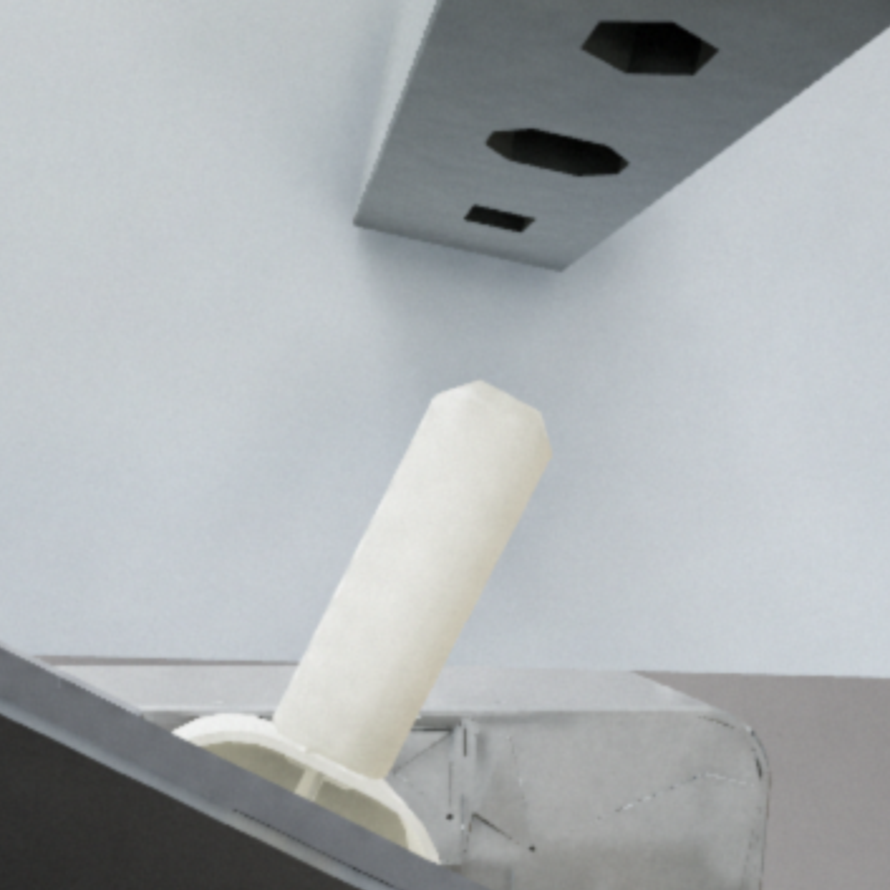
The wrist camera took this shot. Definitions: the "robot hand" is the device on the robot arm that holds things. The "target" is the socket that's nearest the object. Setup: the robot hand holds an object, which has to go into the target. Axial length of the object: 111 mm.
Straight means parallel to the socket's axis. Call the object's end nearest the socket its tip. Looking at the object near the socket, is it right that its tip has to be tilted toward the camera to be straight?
Yes
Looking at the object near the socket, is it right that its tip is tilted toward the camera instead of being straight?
No
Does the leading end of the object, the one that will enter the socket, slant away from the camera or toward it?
away
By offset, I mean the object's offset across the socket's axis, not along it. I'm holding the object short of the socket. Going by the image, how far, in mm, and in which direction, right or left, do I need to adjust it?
0.7 mm, left
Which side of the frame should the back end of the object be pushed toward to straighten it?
Right
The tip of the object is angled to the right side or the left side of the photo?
It is angled to the right side.
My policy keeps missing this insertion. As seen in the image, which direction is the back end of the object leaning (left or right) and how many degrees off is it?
Left, 14 degrees
